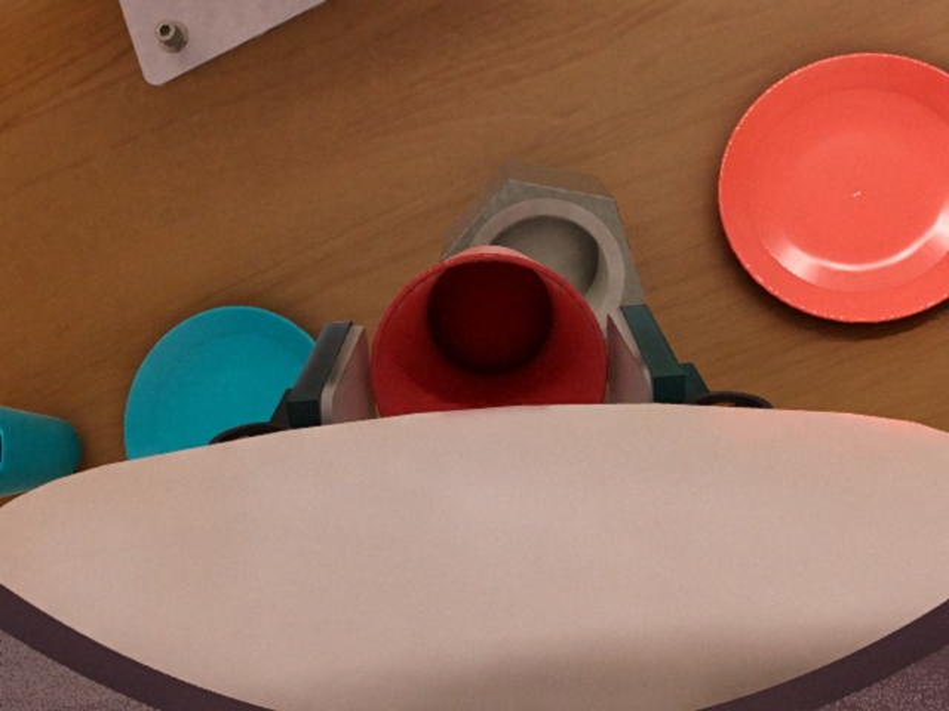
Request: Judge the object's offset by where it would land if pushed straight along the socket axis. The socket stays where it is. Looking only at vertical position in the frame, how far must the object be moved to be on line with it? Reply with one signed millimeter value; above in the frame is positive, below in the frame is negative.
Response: -5.7 mm
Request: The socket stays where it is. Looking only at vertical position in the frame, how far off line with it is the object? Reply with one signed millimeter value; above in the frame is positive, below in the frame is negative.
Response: +5.7 mm
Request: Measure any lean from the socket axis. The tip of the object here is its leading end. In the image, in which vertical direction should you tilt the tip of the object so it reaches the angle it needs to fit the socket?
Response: Up
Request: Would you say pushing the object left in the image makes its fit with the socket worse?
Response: Yes
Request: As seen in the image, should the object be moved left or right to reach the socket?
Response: Right
